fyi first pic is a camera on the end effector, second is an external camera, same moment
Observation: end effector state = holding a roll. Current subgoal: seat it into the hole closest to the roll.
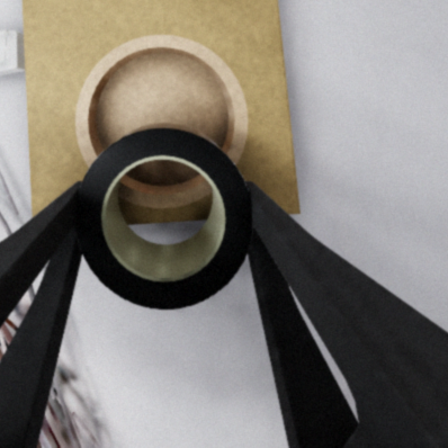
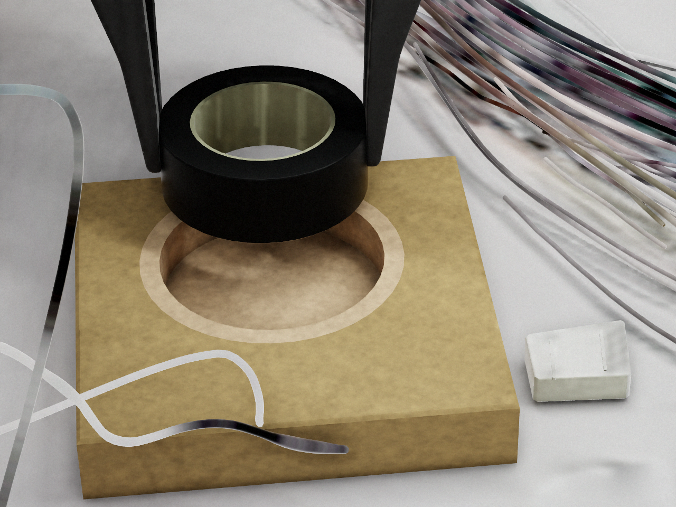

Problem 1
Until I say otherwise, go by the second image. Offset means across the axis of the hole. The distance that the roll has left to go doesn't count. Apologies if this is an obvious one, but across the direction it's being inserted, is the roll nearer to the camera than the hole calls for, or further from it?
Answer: further
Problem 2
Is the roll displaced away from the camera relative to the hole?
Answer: Yes
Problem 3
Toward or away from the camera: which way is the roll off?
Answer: Away from the camera
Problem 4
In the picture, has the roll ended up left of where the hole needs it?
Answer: Yes
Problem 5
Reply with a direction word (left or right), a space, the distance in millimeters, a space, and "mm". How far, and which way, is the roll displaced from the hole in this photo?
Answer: left 1.0 mm
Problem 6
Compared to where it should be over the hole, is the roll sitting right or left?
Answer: left
